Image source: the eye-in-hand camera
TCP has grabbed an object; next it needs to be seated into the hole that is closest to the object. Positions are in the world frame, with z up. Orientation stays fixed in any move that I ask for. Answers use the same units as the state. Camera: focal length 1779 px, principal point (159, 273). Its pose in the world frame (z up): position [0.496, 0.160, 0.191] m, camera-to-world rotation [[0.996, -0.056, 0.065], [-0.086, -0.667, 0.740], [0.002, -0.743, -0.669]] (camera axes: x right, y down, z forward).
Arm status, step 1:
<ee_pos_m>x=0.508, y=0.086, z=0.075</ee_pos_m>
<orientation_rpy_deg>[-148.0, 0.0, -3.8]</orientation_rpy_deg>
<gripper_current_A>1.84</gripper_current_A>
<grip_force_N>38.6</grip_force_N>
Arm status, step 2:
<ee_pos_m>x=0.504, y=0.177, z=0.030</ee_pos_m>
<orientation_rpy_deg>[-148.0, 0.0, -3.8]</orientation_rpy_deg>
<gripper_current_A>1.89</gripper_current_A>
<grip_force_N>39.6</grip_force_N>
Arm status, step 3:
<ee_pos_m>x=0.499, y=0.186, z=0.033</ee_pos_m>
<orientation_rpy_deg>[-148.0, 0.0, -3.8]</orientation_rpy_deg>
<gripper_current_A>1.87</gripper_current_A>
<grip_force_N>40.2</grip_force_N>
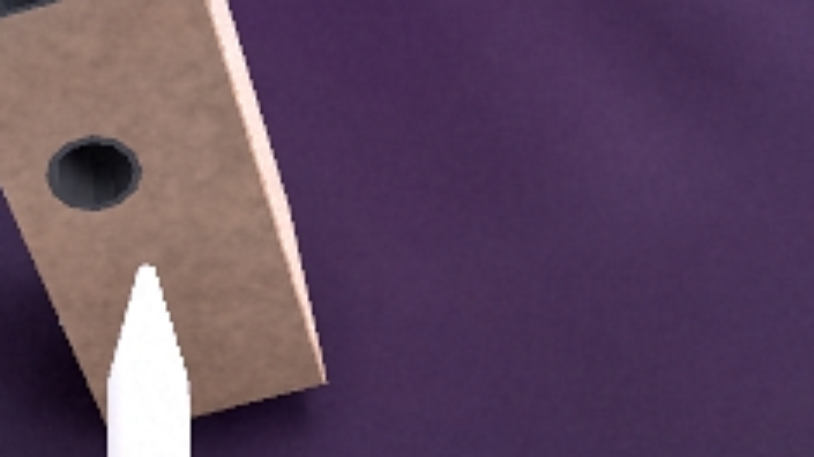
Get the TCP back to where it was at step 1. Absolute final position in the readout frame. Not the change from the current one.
x=0.508, y=0.086, z=0.075
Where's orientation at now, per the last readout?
[-148.0, 0.0, -3.8]
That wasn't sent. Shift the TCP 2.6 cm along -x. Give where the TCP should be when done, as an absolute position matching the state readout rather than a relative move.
x=0.473, y=0.186, z=0.033
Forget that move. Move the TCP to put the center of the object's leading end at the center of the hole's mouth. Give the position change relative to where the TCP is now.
x=-0.005, y=0.025, z=-0.006
